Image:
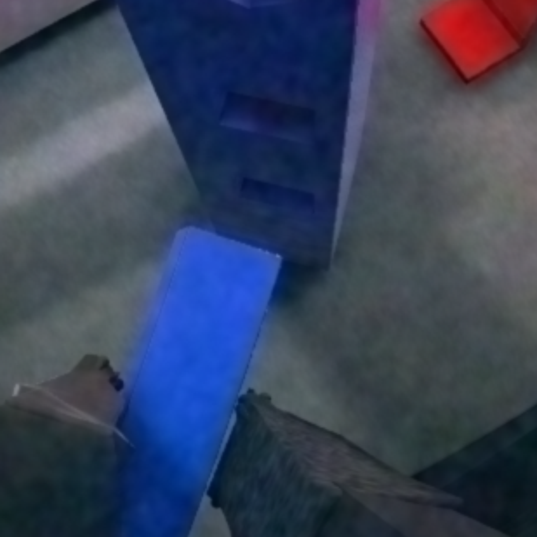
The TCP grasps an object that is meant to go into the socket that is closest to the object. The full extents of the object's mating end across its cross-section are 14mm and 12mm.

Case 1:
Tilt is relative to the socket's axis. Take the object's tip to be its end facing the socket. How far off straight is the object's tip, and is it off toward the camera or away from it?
6°, toward the camera
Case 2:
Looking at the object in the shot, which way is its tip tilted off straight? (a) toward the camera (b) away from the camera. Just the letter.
a
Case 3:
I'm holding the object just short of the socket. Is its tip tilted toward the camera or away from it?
Toward the camera.
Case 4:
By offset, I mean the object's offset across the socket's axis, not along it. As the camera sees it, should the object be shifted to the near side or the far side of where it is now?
the far side
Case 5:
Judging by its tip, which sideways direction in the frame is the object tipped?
Right
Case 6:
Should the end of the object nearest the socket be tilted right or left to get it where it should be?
left
